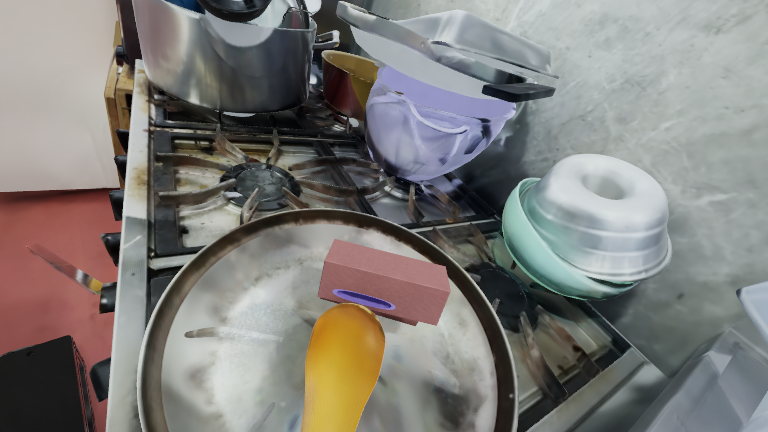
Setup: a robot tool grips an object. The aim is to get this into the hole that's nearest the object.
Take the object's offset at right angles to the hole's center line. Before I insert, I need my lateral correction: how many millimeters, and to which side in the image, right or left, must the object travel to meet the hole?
4.1 mm, right

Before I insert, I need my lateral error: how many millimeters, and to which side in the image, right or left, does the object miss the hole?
4.1 mm, left

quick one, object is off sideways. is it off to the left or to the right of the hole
to the left

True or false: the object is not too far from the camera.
True

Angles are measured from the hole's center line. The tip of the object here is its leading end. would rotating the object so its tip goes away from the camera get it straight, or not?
no
